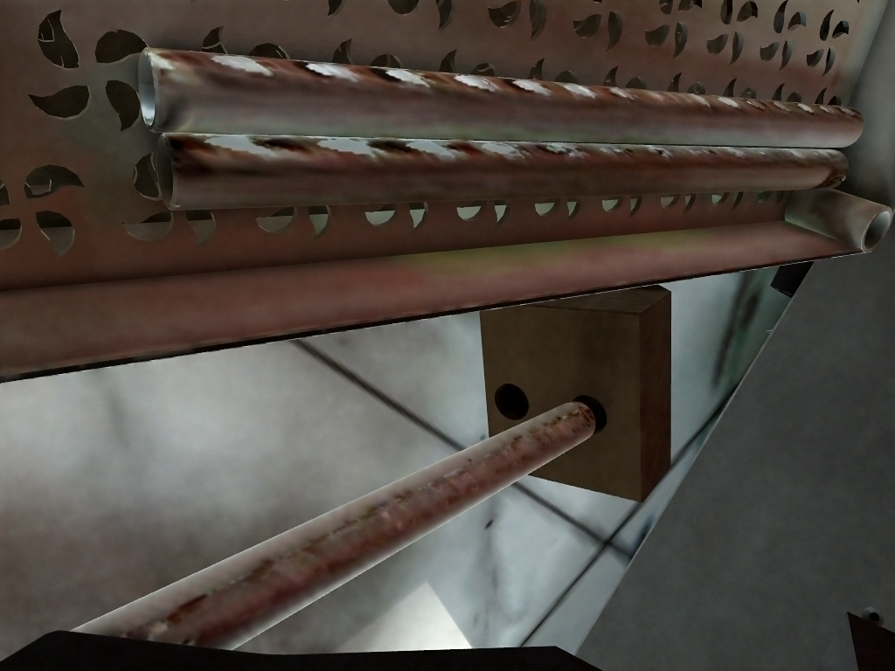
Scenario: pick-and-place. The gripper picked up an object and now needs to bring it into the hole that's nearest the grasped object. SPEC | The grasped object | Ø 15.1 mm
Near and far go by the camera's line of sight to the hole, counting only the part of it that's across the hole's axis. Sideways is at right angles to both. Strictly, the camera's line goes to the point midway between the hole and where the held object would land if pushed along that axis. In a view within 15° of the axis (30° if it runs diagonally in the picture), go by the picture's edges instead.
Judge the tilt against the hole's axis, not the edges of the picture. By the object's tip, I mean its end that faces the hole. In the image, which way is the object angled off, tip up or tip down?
Tip down

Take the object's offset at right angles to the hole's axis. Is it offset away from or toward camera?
Toward

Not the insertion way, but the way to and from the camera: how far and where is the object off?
4 mm too close to the camera

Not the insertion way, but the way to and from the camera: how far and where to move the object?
4 mm farther from the camera

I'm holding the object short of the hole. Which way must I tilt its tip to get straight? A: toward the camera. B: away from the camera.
A

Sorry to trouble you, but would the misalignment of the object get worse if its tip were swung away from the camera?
Yes

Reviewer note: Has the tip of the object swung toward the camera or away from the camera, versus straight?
The tip has swung 8° away from the camera.

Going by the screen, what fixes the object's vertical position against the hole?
Bring it lower

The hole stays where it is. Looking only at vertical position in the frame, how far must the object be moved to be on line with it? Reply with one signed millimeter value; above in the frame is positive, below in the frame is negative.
-1 mm

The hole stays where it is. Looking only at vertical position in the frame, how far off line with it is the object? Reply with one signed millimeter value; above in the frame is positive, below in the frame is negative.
+1 mm
